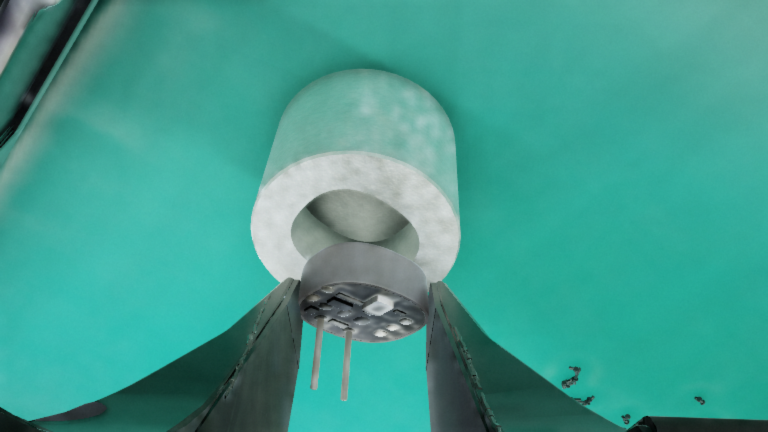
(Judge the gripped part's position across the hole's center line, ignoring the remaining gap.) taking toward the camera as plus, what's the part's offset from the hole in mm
-3 mm

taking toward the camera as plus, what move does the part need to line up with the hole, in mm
+3 mm

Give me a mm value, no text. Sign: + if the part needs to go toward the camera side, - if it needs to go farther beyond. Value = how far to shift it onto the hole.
3

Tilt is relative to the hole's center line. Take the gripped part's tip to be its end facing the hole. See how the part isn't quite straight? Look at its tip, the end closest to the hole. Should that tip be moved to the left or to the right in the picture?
Right

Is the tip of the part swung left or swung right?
It's swung left.

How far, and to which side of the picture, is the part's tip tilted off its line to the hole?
2° to the left

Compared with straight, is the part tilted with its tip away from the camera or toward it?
It's tilted with its tip toward the camera.

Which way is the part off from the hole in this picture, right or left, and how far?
Right, 3 mm

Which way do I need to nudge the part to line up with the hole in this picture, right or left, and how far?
Left, 3 mm
